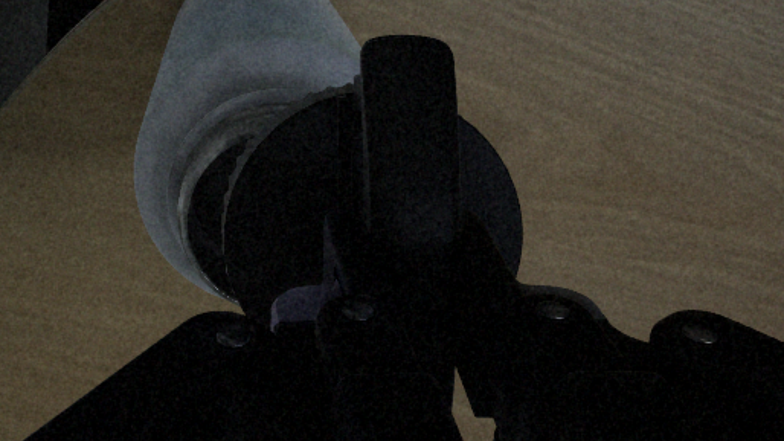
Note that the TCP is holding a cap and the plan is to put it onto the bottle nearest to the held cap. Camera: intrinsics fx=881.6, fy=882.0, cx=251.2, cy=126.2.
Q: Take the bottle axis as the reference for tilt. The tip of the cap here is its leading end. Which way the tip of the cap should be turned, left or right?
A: It should be turned to the right.
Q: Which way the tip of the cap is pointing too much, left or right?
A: It points too much to the left.
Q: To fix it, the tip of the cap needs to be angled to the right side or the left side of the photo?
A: It needs to be angled to the right side.
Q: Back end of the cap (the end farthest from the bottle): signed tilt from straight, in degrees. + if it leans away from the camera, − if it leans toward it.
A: -10°
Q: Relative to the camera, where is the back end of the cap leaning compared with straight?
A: Toward the camera
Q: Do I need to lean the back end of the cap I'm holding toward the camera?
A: No.
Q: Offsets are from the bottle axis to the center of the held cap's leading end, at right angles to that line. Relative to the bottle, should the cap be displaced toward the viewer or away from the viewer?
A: Away from the viewer
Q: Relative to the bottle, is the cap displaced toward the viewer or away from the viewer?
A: Toward the viewer
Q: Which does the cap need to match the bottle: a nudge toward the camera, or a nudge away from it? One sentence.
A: It needs a nudge away from the camera.
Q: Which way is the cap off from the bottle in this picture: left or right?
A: right
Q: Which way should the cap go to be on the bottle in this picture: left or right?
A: left
